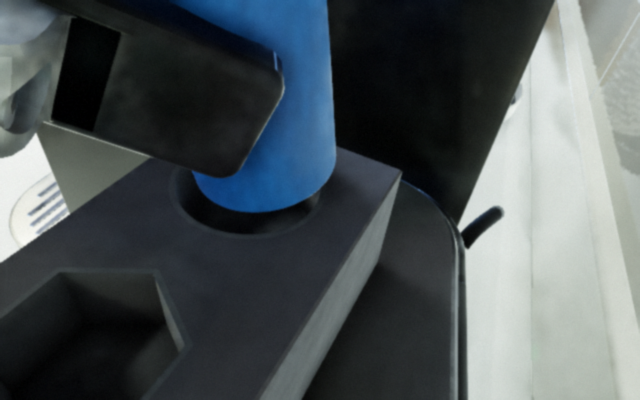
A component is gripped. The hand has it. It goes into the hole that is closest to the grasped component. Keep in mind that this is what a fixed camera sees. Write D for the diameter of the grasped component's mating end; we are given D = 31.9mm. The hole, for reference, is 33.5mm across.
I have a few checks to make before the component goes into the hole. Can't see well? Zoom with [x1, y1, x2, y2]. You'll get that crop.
[80, 0, 460, 380]
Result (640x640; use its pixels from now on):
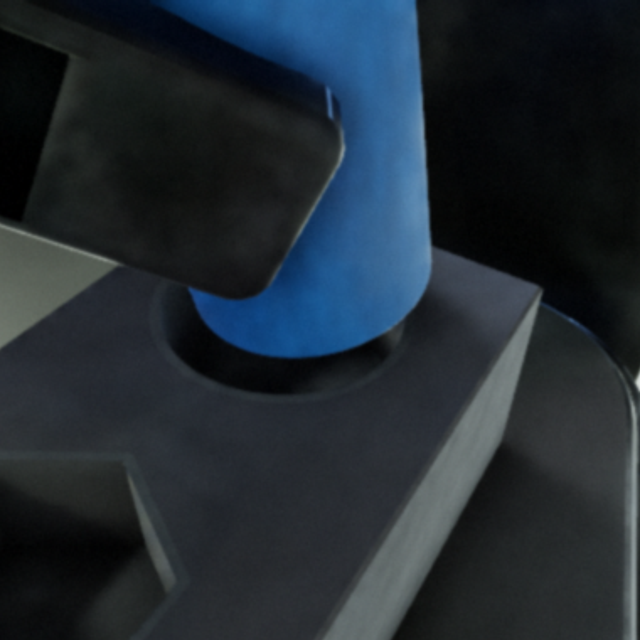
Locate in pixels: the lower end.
(313, 272)
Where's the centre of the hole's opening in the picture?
(285, 306)
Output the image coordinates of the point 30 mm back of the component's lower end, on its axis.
(260, 53)
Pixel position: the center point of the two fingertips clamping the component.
(293, 104)
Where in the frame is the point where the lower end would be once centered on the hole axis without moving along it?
(284, 269)
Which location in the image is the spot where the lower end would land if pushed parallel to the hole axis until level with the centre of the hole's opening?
(313, 309)
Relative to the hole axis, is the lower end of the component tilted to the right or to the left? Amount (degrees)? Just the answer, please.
right, 10.7°
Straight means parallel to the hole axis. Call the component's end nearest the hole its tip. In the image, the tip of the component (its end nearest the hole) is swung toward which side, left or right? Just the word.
right
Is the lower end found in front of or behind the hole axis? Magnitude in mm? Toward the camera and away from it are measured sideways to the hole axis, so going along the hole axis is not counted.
in front, 0.7 mm
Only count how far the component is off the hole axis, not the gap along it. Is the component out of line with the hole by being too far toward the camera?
Yes
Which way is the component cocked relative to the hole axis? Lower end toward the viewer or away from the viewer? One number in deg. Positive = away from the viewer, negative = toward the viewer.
2.7
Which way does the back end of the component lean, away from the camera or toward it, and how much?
Toward the camera, 2.7 degrees.
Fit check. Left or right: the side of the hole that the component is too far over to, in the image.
Right
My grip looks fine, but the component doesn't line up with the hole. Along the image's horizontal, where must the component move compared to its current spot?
To the left of it.
